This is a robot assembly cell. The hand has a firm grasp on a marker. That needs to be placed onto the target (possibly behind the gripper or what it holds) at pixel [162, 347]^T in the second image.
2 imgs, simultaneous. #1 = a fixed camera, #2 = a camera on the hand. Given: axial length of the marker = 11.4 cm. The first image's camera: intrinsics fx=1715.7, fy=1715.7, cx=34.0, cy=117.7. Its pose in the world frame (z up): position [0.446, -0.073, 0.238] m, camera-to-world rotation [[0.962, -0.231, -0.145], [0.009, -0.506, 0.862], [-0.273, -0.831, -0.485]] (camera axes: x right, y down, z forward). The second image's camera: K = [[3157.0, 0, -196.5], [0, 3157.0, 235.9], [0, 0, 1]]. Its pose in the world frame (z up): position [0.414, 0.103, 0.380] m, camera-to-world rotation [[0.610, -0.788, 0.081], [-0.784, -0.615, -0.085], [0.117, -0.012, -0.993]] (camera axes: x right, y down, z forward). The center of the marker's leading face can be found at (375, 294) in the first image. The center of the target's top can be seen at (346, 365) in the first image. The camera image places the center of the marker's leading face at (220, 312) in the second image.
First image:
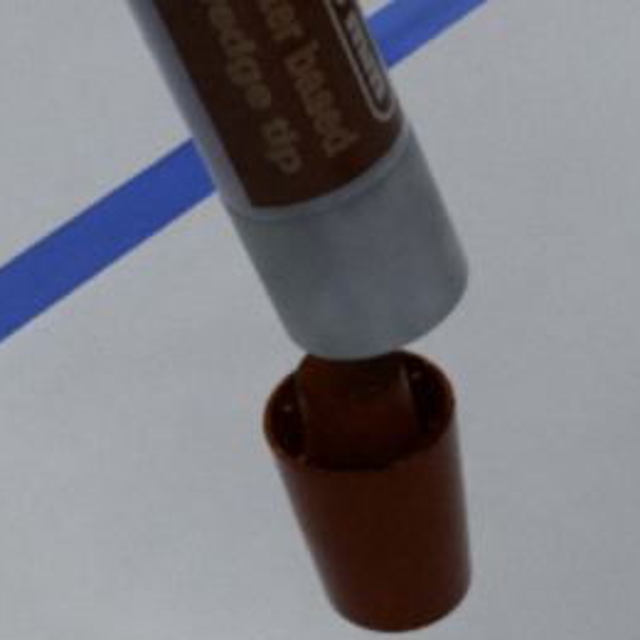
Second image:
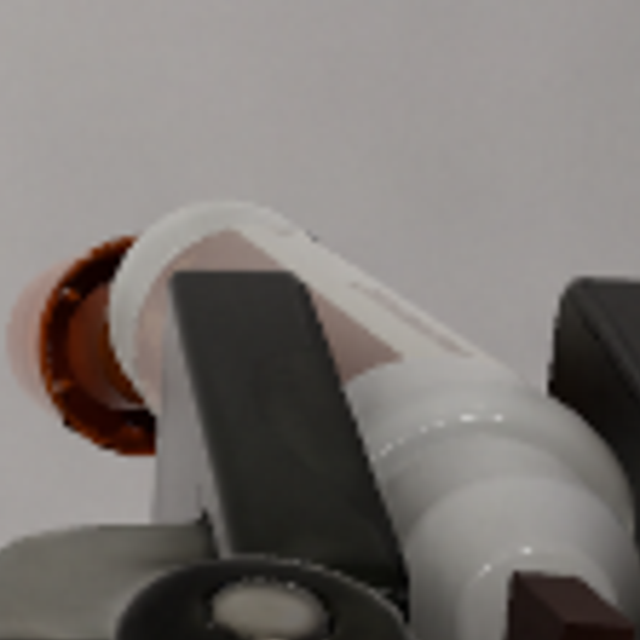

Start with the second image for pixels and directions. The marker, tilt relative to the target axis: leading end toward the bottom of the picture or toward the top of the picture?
up
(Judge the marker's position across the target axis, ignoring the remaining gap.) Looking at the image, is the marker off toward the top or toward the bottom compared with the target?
It's off toward the top of the image.
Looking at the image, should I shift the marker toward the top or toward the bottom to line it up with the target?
Shift it toward the bottom of the image.
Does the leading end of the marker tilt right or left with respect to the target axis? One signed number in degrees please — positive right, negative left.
6
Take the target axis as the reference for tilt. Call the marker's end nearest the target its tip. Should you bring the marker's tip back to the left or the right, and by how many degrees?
The left, 6°
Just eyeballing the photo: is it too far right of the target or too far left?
It's too far right.
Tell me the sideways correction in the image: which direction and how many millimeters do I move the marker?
Left, 2.8 mm
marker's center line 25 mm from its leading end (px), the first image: (274, 72)
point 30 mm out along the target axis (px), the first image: (281, 95)
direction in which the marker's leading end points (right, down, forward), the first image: [0.43, 0.79, 0.44]
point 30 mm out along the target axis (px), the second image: (260, 357)
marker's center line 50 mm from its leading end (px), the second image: (331, 420)
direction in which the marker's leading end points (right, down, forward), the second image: [0.00, -0.11, 0.99]
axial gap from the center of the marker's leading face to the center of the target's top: 7.7 mm
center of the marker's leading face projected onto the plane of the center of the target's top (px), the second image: (196, 311)
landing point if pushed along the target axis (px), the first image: (390, 359)
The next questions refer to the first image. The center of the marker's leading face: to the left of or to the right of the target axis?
right
